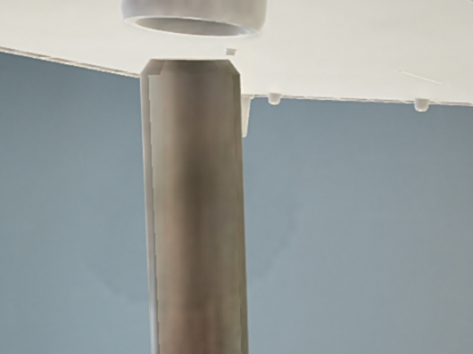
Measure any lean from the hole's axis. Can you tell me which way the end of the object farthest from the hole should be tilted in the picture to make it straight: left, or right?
Left
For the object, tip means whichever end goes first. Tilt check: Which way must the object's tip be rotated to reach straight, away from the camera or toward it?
The tip must be rotated 12° away from the camera.
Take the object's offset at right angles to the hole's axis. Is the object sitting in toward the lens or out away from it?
in
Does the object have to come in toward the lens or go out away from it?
out
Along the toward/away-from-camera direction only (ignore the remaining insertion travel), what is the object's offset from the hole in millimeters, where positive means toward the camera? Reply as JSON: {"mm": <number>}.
{"mm": 2}
